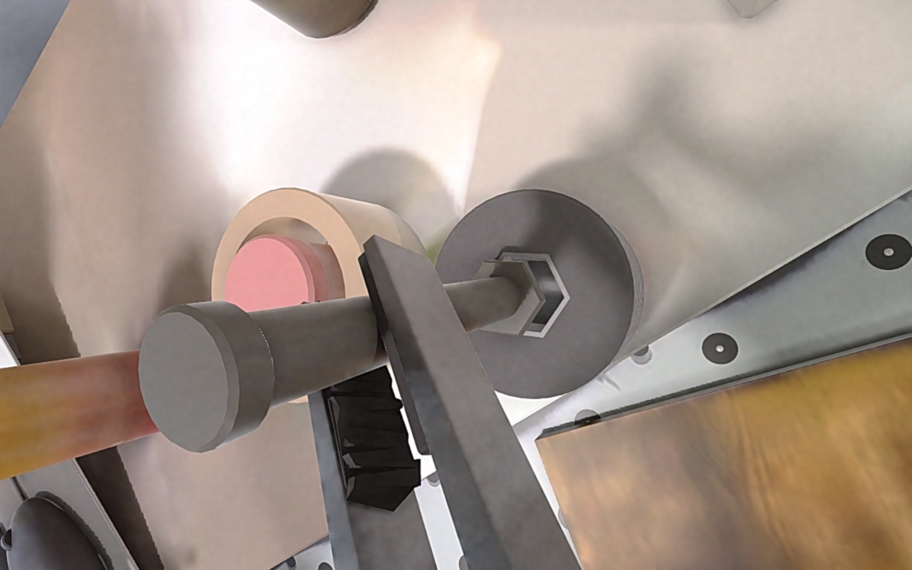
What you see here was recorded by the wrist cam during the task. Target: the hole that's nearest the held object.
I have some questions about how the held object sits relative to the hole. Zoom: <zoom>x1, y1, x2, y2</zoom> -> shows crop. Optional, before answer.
<zoom>330, 30, 670, 370</zoom>
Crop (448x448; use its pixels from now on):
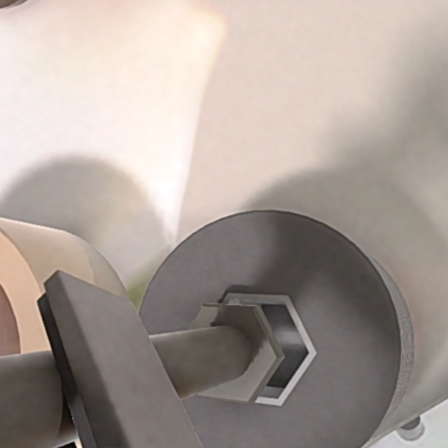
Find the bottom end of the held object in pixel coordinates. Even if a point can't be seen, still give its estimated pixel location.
[232, 351]
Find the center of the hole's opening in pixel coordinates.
[254, 348]
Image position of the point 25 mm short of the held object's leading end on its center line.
[202, 358]
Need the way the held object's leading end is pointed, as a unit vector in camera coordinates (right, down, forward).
[0.43, -0.05, 0.90]
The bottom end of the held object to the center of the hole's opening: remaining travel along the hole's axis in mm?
6.6 mm
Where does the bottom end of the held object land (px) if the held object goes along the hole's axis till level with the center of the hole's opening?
[239, 351]
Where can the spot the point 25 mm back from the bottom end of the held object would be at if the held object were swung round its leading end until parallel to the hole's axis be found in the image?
[200, 353]
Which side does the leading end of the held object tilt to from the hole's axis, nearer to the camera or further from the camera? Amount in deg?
1° further
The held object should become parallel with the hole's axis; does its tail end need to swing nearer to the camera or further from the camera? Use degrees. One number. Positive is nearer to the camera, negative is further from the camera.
-1
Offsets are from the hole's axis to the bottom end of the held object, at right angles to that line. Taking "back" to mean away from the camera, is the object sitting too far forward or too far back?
too far back
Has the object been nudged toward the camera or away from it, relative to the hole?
Away from it
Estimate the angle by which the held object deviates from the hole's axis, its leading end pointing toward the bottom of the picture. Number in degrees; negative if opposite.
-3
